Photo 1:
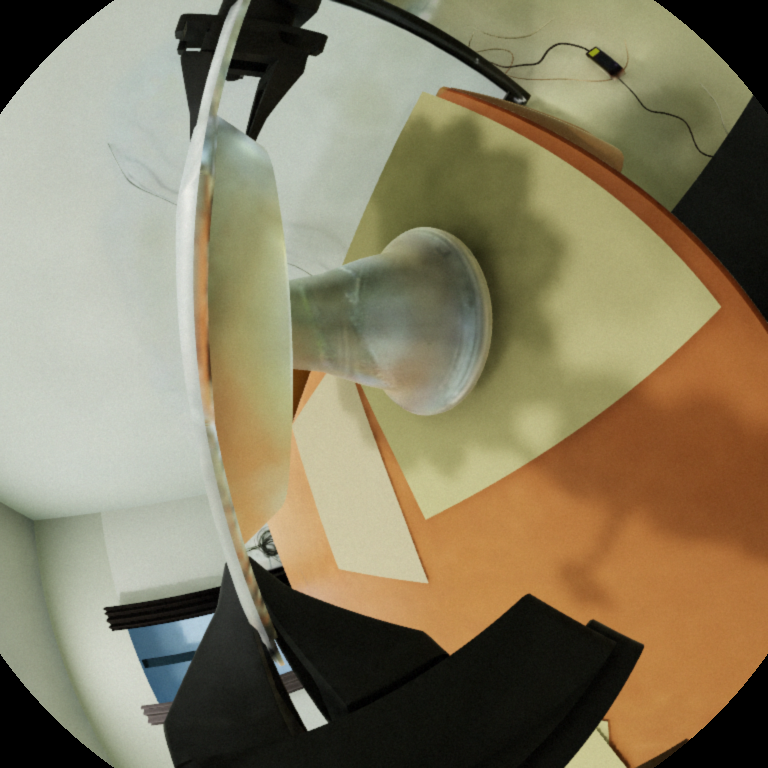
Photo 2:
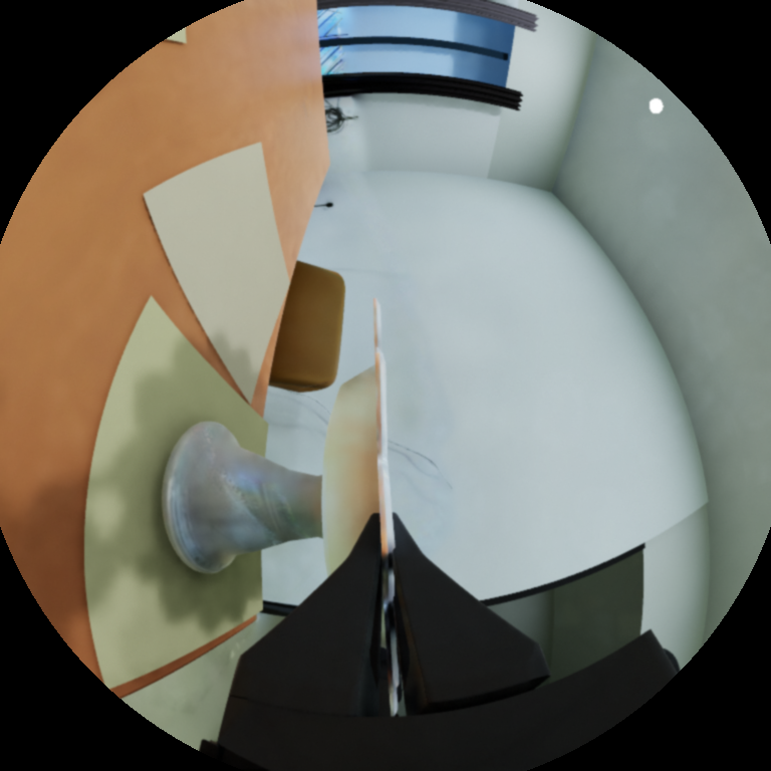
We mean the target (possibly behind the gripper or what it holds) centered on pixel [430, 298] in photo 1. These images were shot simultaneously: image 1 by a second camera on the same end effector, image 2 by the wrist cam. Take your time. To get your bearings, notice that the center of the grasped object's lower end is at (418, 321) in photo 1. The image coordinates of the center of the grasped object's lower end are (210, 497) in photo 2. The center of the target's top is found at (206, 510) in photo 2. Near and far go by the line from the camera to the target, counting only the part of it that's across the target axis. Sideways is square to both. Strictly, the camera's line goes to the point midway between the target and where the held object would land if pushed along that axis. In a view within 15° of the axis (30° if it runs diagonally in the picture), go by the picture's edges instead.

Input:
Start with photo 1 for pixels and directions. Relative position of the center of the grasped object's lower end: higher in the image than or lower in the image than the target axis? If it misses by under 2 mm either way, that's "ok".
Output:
lower
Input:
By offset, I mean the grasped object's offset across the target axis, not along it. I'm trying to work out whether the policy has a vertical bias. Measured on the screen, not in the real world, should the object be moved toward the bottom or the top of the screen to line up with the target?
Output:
Top
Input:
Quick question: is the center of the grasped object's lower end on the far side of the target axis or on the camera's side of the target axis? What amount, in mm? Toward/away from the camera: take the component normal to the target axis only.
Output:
far side, 0.3 mm
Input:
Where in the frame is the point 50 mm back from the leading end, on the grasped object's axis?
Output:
(361, 321)
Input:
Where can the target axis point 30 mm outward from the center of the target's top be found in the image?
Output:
(399, 297)
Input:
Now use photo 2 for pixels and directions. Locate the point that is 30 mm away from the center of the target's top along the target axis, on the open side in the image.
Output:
(232, 514)
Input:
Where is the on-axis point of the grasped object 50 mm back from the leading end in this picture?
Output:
(257, 503)
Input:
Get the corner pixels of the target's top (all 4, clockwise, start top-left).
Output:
(151, 294), (269, 423), (263, 609), (106, 690)
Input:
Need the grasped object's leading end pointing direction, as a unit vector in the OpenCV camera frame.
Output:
[-1.00, 0.03, -0.04]
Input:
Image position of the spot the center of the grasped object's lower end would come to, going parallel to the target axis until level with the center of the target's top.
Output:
(200, 496)
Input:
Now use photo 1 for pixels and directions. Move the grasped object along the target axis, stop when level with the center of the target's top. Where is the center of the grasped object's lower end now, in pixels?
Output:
(430, 321)
